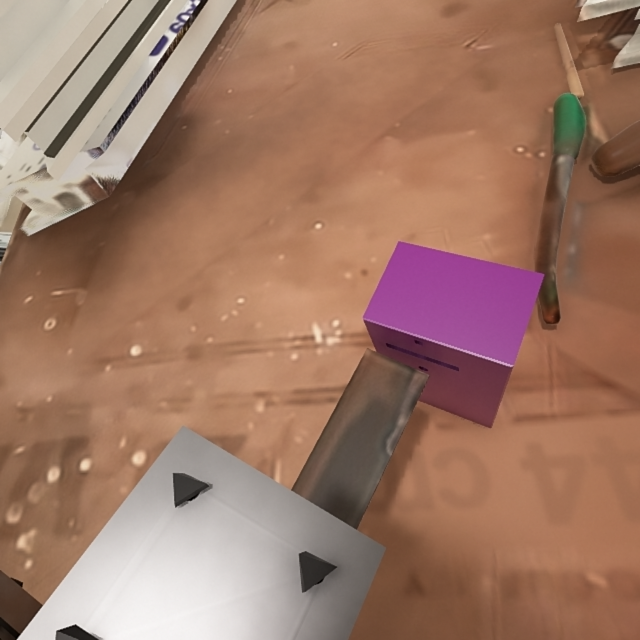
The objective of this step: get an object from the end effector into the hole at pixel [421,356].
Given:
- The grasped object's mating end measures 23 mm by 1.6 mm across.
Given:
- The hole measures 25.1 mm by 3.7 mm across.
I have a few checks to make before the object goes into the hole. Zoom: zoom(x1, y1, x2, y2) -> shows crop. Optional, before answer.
zoom(300, 300, 540, 540)
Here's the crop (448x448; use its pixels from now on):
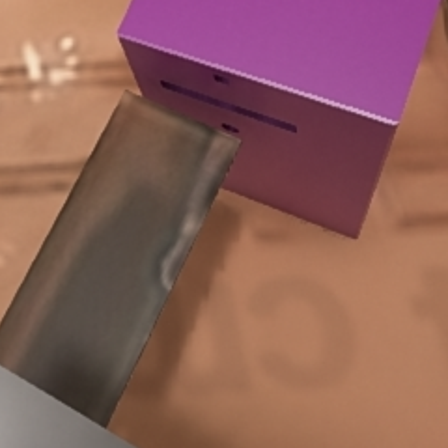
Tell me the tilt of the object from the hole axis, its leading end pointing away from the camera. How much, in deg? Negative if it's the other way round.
1
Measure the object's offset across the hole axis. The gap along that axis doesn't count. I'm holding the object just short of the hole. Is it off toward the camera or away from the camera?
It's off away from the camera.
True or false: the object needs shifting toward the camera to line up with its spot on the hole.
True
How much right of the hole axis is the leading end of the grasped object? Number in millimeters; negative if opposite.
-6
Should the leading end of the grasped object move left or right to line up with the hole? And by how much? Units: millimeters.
right, 6 mm
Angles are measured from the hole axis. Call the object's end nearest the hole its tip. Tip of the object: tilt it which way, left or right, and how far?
3° to the left
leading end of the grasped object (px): x=182, y=115
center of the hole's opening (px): x=226, y=105
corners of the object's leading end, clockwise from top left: x=126, y=89, x=240, y=139, x=240, y=142, x=127, y=92
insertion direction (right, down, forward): [0.43, -0.85, 0.30]
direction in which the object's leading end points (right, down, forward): [0.48, -0.82, 0.30]
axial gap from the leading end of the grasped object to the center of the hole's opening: 4 mm
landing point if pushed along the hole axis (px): x=190, y=96
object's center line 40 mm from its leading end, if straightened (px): x=91, y=327
